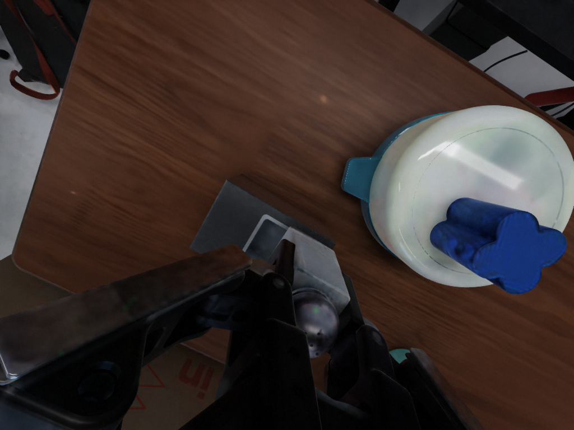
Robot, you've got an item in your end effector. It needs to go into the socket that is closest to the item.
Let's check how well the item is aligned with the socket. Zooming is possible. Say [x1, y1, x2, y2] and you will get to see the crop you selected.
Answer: [220, 180, 410, 370]
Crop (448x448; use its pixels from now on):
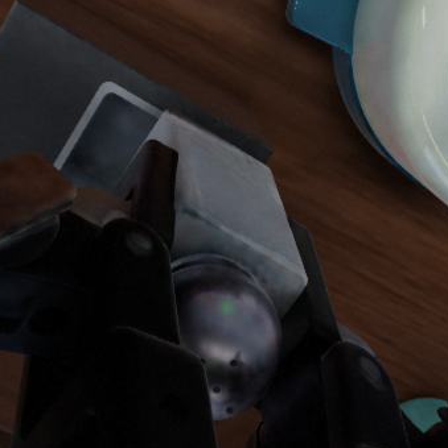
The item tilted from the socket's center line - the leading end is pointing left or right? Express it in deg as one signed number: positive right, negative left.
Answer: -1
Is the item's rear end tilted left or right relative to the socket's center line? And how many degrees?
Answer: right, 1 degree
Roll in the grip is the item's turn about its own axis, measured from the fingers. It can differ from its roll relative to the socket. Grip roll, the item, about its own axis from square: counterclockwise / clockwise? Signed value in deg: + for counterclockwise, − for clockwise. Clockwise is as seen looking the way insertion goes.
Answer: -1
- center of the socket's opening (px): [132, 176]
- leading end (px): [186, 186]
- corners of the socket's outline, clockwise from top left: [108, 89], [222, 155], [154, 257], [43, 196]
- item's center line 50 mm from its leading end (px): [200, 283]
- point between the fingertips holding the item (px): [206, 212]
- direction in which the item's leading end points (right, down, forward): [-0.01, -0.22, 0.98]
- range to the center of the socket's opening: 17.7 cm
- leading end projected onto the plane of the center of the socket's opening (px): [185, 176]
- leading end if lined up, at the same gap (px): [130, 186]
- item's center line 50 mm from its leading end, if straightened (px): [194, 286]
